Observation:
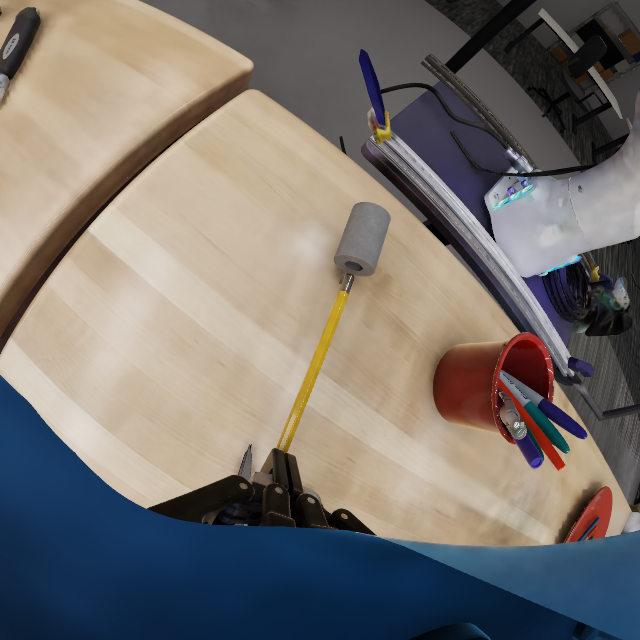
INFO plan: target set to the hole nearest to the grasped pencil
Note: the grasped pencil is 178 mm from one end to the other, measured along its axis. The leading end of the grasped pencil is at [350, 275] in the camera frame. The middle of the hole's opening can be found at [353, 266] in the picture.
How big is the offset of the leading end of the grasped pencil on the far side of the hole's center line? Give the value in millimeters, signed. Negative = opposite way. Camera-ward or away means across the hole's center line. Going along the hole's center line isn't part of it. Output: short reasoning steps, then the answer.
Leading end at [350, 275], hole at [353, 266]
Gap along the axis ≈ 4.0 mm
Pushed straight in, it lands at [352, 270]
Its miss has a component of 4.5 px away from the camera
Scale that way ≈ 0.58 px/mm
Offset = 4.5 / 0.58 = 7.8 mm
Final answer: 7.8
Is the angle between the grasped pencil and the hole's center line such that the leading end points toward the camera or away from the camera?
Away
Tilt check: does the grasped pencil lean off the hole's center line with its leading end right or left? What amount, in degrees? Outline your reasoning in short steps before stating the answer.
Leading end at [350, 275]
50 mm back along its center line: [325, 339]
If it were straight, that would be at [327, 342]
The difference has a component of 2.5 px left
At about 1.53 px/mm, that's 2.5 / 1.53 = 1.6 mm
Its rear end leans asin(1.6 / 50) = 2° that way, so its leading end points right
Final answer: Right, 2°
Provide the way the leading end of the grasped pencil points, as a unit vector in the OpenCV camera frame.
[0.36, -0.88, 0.31]
